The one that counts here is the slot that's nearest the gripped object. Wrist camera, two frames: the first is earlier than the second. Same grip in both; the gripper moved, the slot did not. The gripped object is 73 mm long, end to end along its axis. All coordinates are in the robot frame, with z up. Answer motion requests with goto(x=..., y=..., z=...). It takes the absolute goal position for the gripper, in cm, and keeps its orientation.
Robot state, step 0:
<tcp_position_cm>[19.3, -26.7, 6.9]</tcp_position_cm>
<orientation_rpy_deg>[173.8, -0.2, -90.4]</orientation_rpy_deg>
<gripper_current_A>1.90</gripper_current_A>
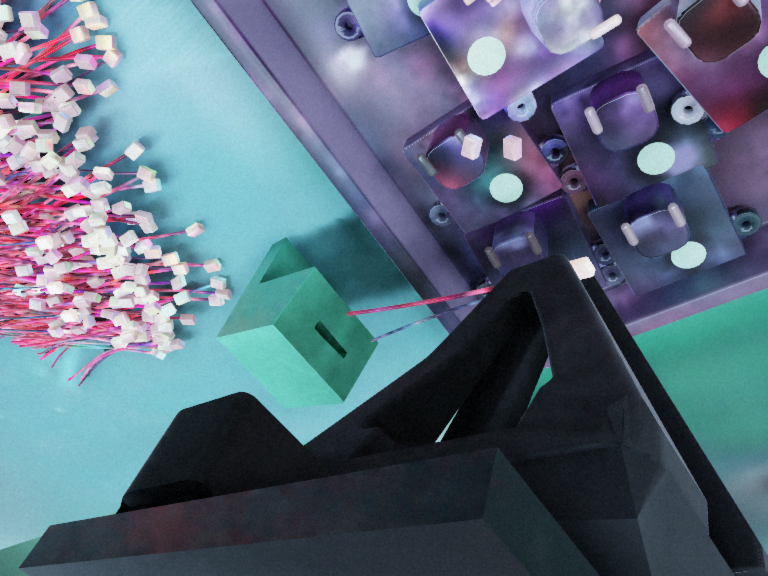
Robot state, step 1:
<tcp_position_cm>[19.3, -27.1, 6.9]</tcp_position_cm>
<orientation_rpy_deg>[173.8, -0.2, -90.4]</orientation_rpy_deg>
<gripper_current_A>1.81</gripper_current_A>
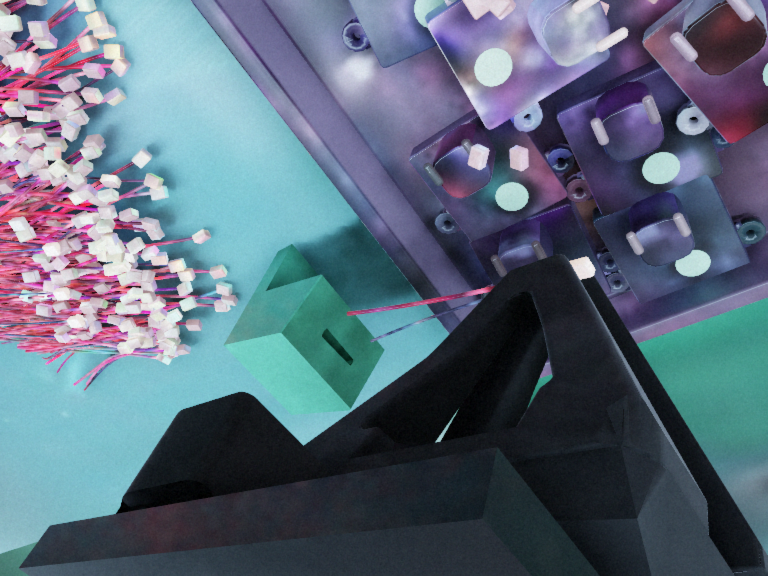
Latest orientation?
[173.8, -0.2, -90.4]
